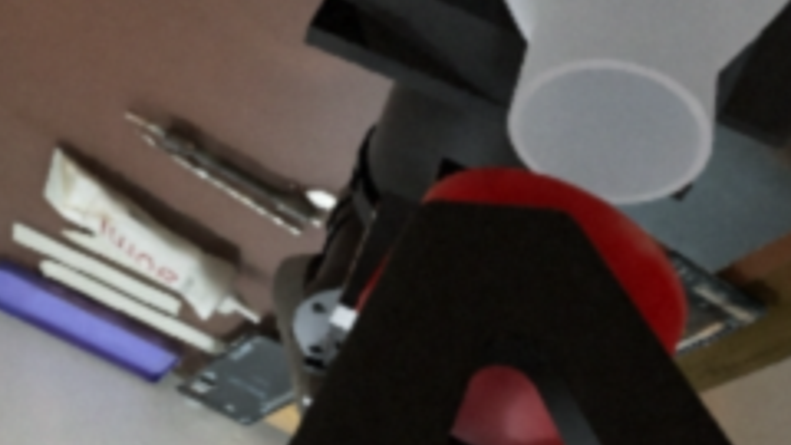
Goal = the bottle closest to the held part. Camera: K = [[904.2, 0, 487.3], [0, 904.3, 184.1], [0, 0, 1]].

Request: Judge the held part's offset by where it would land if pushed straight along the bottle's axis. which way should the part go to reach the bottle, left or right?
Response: right
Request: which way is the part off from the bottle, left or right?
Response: left
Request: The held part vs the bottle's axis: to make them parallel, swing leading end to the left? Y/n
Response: yes
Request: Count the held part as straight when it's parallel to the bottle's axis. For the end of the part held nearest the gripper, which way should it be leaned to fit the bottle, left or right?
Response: right
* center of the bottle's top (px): [607, 137]
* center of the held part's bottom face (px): [547, 272]
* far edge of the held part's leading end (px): [533, 345]
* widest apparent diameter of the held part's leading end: 290 px
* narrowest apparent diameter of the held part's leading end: 165 px
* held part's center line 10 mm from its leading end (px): [510, 344]
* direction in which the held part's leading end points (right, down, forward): [0.42, -0.67, 0.61]
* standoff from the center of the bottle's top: 20.3 mm
